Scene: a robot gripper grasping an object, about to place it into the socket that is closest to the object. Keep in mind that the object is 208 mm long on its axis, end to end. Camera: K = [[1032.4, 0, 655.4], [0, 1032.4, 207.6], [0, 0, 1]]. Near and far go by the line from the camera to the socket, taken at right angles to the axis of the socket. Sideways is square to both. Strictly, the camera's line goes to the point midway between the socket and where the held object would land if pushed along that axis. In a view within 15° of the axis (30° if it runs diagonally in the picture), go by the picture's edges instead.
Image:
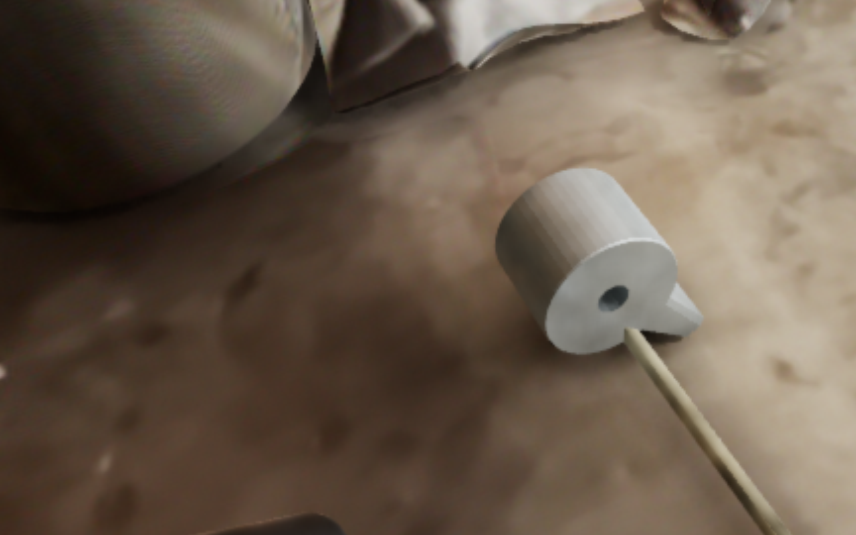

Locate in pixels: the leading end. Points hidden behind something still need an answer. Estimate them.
(624, 327)
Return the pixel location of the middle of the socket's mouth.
(613, 299)
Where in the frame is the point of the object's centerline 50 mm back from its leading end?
(761, 512)
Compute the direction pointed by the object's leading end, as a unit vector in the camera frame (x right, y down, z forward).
[-0.51, -0.59, 0.63]
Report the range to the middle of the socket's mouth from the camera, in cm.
21.3 cm
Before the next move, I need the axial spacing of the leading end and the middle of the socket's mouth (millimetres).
2.8 mm
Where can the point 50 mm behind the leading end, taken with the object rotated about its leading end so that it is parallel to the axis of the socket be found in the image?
(758, 515)
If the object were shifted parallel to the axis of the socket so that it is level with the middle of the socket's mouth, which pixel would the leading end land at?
(618, 318)
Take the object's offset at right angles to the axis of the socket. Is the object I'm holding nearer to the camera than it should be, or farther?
It's farther than it should be.
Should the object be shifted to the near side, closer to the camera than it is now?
Yes
